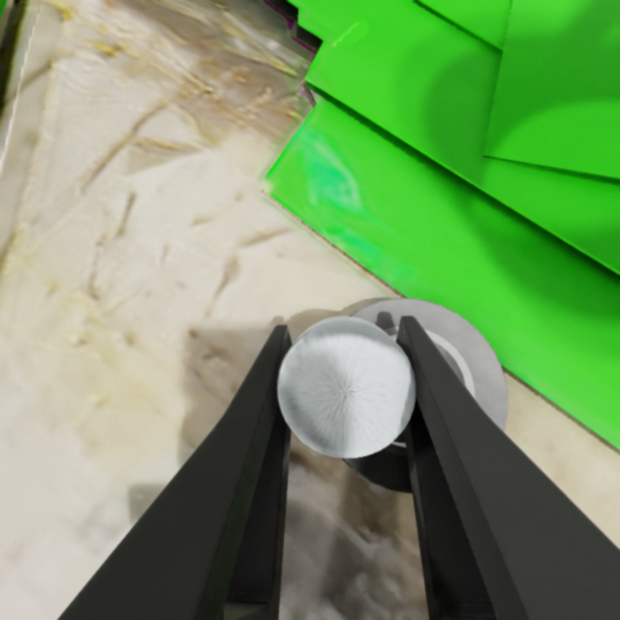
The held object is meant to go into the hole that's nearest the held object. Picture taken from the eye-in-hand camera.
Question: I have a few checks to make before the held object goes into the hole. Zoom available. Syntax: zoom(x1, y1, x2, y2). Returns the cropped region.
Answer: zoom(90, 160, 470, 540)
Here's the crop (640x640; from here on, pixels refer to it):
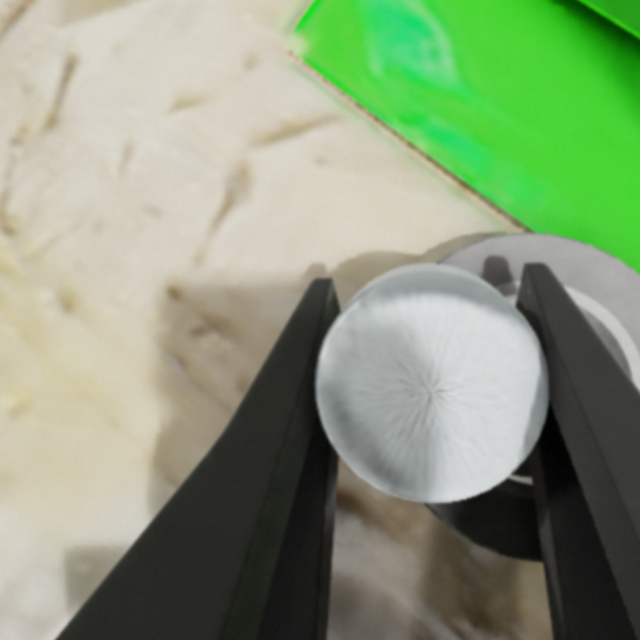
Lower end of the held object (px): [427, 361]
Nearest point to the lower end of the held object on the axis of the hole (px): [550, 382]
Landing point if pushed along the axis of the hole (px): [426, 365]
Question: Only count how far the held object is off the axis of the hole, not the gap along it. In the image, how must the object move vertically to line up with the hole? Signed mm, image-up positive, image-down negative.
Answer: -3.4 mm
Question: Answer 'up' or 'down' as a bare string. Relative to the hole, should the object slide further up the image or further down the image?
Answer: down
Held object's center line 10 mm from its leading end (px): [429, 376]
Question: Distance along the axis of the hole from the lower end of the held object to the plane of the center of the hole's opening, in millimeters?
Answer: Unclear when looking along the axis: roughly 7 to 18 mm. A look from the side would help.
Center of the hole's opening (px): [536, 384]
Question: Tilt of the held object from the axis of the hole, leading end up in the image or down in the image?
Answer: Up
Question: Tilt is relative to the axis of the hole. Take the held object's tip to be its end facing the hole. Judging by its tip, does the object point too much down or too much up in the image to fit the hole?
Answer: up
